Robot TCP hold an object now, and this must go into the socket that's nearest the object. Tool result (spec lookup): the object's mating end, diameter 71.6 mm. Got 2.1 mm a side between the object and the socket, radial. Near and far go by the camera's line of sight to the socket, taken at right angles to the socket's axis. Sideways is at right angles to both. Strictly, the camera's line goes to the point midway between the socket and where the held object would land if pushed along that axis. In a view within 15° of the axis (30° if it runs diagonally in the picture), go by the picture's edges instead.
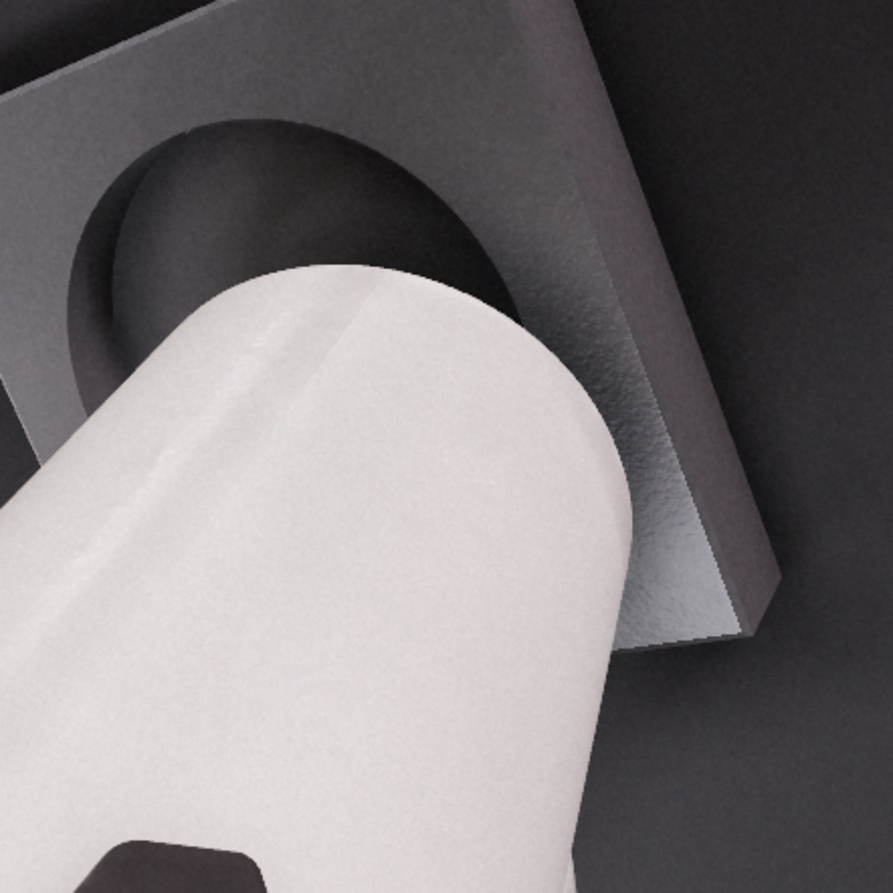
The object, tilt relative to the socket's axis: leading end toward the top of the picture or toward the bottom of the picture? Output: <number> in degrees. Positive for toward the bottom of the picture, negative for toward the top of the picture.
-11
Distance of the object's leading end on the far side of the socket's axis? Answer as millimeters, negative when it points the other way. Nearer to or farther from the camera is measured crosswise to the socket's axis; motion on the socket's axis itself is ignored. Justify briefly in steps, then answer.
Leading end at (379, 483), socket at (286, 376)
Gap along the axis ≈ 8.6 mm
Pushed straight in, it lands at (404, 458)
Its miss has a component of 31.9 px to the near side
Scale that way ≈ 5.7 px/mm
Offset = 31.9 / 5.7 = 5.6 mm
Answer: -5.6
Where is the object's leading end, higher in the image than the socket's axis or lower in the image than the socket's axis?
lower
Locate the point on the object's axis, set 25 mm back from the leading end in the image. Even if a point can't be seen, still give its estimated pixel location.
(321, 593)
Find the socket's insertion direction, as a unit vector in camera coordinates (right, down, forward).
[0.47, -0.39, 0.79]
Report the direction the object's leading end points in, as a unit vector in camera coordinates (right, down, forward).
[0.35, -0.53, 0.78]
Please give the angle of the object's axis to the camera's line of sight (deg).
39
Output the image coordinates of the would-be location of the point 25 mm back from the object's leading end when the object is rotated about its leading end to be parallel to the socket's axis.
(297, 566)
